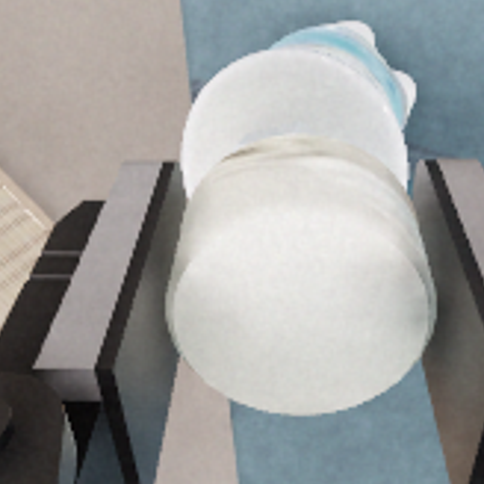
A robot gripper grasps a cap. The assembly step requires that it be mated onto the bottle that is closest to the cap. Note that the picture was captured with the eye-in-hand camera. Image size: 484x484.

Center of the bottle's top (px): (281, 207)
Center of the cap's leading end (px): (299, 243)
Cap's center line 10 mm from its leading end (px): (299, 287)
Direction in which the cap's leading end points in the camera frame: [0.03, -0.51, 0.86]
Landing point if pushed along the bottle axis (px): (308, 194)
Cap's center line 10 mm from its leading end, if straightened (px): (293, 270)
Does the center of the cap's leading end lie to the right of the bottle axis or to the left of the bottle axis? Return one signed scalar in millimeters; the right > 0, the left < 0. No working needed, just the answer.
+4
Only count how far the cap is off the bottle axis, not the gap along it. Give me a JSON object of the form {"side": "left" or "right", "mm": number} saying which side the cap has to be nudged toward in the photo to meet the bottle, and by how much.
{"side": "left", "mm": 4}
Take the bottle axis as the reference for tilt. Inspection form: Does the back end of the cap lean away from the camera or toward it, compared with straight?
The back end leans 12° away from the camera.
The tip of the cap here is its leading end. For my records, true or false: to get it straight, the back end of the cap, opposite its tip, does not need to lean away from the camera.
True
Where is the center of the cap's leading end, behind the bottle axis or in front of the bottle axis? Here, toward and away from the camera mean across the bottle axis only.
In front
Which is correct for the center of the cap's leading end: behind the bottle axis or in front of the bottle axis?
In front
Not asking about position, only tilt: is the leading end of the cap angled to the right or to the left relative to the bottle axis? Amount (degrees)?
7 degrees left
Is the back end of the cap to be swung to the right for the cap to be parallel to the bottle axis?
No
